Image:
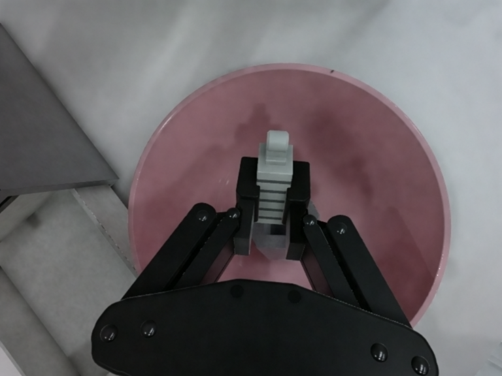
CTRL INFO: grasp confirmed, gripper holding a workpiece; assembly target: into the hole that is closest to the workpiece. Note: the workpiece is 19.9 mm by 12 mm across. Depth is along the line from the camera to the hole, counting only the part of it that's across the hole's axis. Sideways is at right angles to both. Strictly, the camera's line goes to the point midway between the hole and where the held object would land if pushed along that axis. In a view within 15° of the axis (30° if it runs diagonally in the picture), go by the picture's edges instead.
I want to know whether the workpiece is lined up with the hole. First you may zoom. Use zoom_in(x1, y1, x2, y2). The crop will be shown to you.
zoom_in(130, 90, 310, 270)
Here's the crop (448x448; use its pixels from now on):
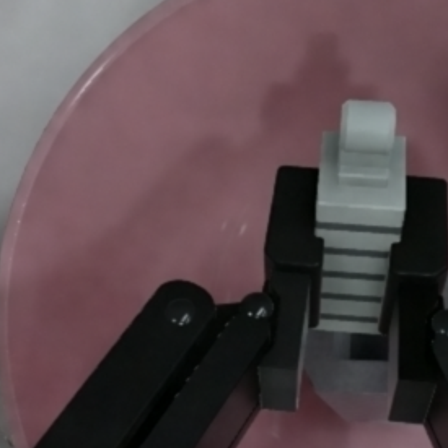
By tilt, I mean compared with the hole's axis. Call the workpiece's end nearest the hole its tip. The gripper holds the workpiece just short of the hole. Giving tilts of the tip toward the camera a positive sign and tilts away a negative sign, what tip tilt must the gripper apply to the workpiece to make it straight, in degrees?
-14°
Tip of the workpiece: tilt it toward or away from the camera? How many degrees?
Away, 14°
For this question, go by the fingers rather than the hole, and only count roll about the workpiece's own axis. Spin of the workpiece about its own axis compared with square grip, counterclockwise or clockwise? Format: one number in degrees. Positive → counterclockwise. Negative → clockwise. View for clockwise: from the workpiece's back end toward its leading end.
1
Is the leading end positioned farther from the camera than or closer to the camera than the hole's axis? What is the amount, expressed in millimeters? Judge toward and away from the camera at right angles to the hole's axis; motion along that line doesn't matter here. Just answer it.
2 mm closer
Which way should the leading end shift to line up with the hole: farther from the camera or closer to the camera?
Farther
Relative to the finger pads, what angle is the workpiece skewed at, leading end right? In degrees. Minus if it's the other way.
0
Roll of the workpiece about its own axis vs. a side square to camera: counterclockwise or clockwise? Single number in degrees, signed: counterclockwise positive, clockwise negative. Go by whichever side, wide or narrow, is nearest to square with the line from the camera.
3
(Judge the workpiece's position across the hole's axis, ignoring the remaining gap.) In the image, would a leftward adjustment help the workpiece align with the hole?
No
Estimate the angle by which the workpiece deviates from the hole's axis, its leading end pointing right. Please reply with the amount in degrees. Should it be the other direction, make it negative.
-17
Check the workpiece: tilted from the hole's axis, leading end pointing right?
No
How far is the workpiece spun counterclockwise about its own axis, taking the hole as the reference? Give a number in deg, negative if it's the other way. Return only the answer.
1
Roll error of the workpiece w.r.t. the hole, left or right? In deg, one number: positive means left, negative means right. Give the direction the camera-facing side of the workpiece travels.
-1
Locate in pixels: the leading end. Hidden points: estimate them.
(350, 281)
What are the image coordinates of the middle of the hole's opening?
(369, 306)
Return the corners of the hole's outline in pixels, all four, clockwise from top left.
(338, 253), (406, 254), (402, 361), (332, 359)
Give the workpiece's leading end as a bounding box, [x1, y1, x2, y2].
[309, 231, 387, 335]
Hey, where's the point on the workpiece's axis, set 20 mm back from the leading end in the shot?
(358, 204)
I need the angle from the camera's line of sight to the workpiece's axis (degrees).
35
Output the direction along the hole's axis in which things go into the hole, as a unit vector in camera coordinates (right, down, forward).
[0.18, 0.31, 0.93]
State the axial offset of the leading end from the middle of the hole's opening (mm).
28
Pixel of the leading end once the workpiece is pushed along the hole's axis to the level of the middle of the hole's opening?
(368, 320)
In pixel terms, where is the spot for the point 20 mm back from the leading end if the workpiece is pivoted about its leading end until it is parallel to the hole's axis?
(332, 243)
